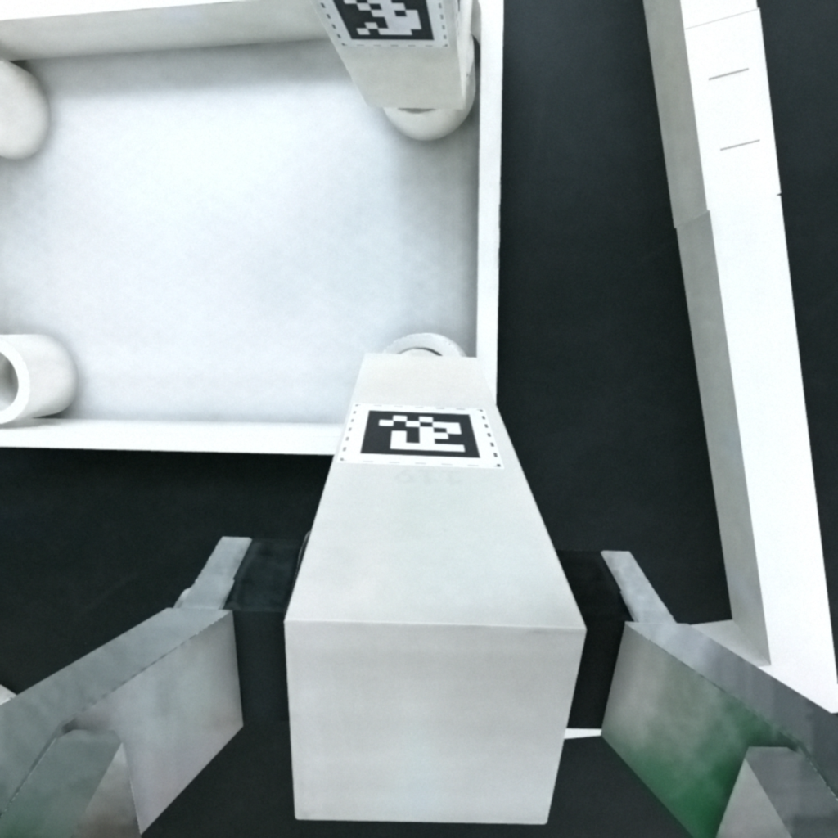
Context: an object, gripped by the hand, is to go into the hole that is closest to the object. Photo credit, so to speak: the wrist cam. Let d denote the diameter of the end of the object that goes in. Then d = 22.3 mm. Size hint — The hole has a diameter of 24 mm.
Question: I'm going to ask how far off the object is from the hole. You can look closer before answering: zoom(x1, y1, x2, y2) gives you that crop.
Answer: zoom(320, 300, 520, 500)
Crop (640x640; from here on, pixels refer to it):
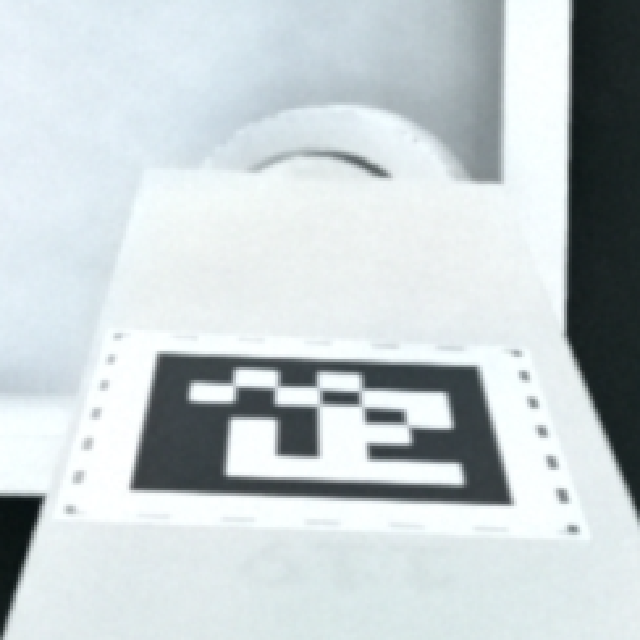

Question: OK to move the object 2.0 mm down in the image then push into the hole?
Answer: Not yet. Swing the object's rear end 8 degrees left and 13 degrees up in the image, pivoting on its leading end. Then make that move, and push it straight in.
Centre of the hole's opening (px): (317,266)
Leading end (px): (313,251)
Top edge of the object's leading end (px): (313,153)
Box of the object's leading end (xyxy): [212, 153, 413, 346]
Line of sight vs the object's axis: 18 degrees
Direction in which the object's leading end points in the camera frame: [-0.01, -0.37, 0.93]

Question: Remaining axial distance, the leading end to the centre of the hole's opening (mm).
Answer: Hard to tell when looking along the axis: about 0 to 17 mm. A side view would help.
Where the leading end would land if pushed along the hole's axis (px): (320,246)
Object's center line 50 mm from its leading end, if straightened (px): (227,315)
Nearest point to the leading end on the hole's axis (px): (310,272)
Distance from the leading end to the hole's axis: 2.0 mm
